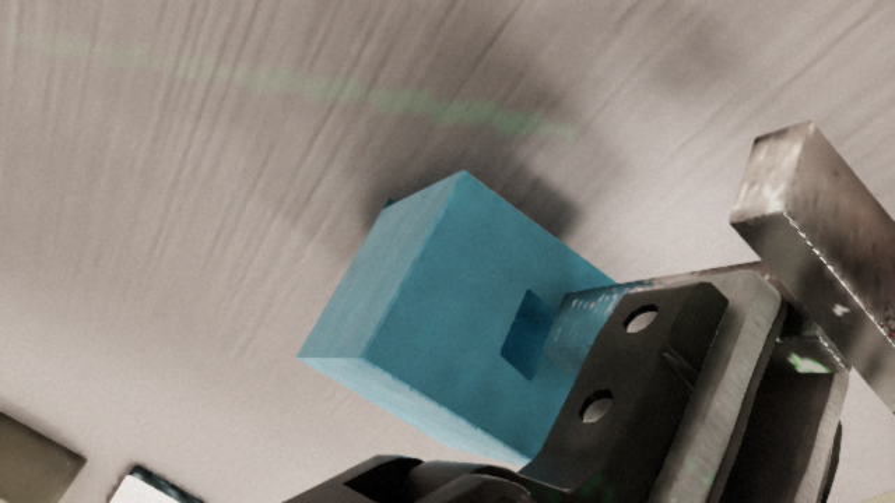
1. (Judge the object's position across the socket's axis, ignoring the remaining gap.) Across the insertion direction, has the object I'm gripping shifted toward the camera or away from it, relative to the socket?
It has shifted away from the camera.
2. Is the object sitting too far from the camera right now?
Yes
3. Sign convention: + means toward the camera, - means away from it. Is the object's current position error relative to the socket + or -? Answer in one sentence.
The error is -.
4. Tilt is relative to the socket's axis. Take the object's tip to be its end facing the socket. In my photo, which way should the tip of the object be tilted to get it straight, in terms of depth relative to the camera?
Away from the camera
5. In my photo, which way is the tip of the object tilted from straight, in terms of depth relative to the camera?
Toward the camera
